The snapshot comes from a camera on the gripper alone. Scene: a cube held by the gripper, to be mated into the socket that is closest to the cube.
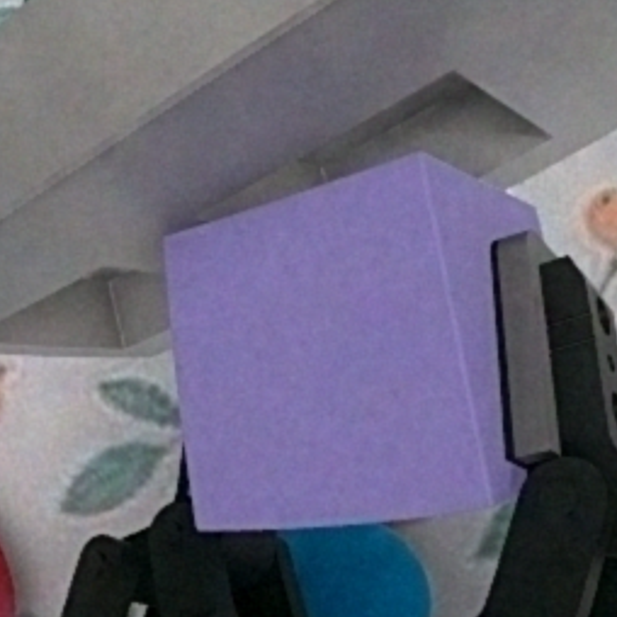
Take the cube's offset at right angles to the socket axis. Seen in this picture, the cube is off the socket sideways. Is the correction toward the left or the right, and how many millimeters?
Toward the right, 8 mm
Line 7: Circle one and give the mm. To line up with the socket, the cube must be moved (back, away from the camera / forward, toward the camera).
Forward, toward the camera, 3 mm
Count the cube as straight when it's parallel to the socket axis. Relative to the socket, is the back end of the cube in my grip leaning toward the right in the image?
No
